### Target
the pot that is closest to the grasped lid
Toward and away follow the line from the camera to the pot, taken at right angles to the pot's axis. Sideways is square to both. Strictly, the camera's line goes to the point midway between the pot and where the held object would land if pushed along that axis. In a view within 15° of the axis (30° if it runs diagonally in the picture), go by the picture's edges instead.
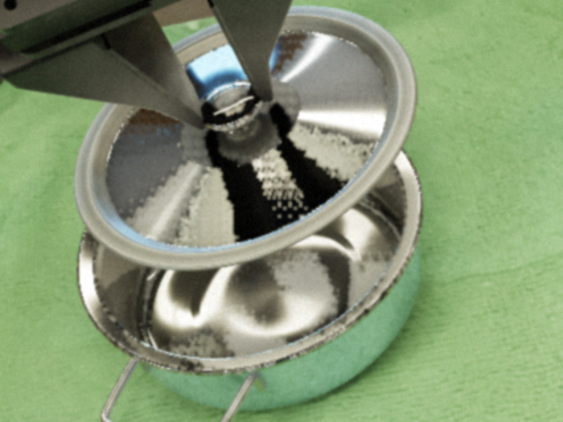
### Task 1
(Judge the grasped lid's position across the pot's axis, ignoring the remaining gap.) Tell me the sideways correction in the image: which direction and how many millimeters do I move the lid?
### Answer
Left, 9.4 mm

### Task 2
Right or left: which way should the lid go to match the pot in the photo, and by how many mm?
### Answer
Left, 9.4 mm

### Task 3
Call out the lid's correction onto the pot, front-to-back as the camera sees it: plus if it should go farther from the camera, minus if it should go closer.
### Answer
-11.1 mm

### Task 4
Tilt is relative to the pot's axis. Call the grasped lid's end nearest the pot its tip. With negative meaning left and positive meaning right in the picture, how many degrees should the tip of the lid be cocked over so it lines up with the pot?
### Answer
-5°

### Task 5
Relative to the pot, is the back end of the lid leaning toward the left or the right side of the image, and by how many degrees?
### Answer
Toward the left side, 5 degrees

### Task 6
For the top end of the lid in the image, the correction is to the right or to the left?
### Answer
right

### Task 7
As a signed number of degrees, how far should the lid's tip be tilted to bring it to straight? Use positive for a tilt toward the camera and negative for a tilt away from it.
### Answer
-2°
